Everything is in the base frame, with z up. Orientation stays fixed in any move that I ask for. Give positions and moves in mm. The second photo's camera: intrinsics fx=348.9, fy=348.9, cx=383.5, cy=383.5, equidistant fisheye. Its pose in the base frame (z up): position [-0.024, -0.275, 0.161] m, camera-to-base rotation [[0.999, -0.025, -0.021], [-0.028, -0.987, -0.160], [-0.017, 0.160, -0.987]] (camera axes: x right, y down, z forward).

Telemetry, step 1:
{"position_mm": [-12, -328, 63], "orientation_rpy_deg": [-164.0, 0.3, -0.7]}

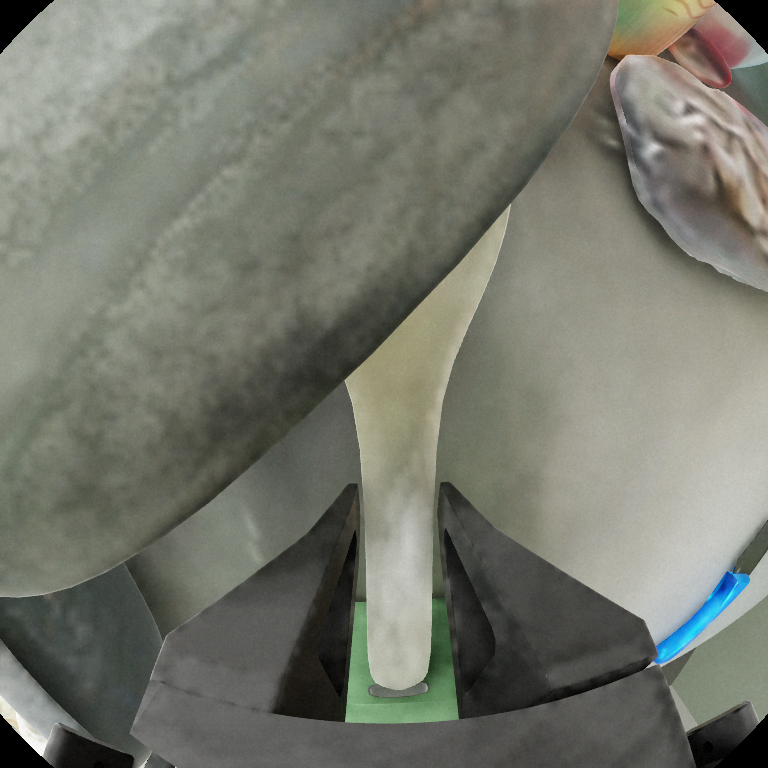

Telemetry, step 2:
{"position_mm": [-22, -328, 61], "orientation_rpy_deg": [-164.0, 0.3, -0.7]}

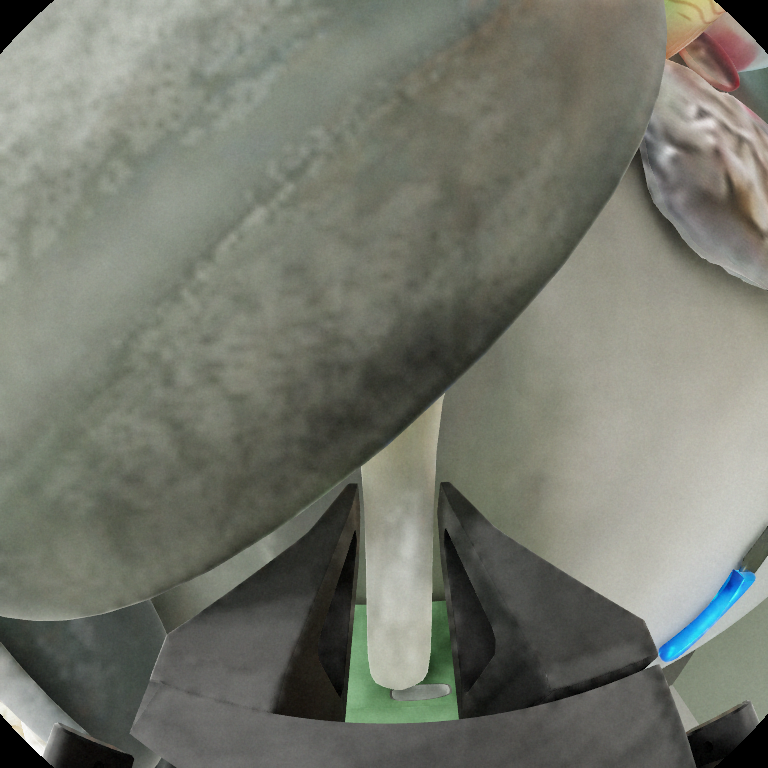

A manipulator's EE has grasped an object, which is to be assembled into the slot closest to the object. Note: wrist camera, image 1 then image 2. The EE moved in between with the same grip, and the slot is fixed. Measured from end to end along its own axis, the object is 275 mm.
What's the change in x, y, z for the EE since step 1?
[-10, 0, -2]

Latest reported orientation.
[-164.0, 0.3, -0.7]
